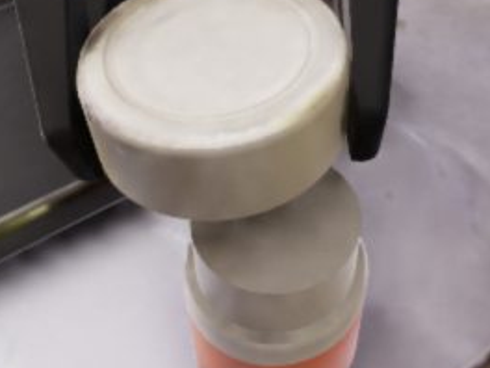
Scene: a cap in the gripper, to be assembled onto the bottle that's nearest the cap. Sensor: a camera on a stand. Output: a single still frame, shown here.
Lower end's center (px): [224, 120]
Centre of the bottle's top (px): [275, 216]
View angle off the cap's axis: 46 degrees
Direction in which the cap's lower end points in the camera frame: [0.01, 0.74, 0.68]
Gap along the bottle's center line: 16.5 mm
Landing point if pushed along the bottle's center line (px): [228, 202]
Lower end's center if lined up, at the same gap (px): [277, 134]

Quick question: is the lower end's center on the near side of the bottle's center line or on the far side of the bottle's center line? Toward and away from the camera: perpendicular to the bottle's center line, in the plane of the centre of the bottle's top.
Far side

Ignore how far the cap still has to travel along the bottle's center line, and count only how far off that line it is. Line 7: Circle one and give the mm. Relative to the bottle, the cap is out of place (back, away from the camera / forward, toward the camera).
Back, away from the camera, 2.6 mm

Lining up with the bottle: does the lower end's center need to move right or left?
Right

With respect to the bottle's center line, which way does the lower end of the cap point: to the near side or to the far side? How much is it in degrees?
Near side, 1 degree

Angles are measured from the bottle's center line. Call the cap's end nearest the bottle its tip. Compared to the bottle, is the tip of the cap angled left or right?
Right.
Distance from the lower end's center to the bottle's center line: 7.1 mm
